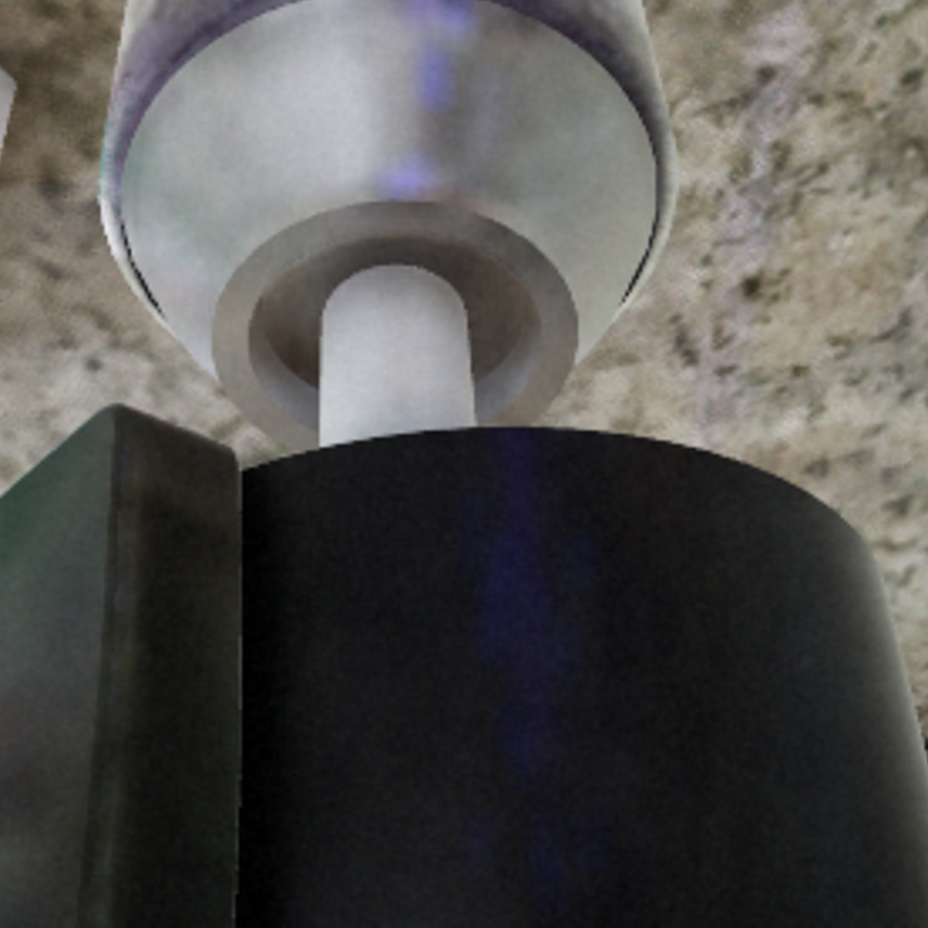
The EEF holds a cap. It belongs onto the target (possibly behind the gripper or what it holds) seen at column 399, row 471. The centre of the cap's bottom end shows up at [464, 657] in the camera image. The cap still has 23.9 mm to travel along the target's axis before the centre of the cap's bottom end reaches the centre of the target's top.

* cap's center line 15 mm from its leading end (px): [482, 898]
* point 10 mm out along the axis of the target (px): [403, 574]
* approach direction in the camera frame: [-0.03, -0.67, 0.74]
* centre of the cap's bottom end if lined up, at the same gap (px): [409, 741]
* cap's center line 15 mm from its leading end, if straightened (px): [479, 877]
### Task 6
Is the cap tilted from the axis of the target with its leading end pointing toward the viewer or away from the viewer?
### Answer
toward
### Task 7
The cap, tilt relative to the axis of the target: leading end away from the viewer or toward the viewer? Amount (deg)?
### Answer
toward, 10 degrees
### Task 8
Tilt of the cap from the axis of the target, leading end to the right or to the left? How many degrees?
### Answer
left, 1 degree
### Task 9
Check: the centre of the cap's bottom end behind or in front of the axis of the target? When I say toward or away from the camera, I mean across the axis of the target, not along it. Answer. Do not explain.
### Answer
in front
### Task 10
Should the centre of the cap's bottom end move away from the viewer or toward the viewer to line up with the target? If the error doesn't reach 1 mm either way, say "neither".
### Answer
away
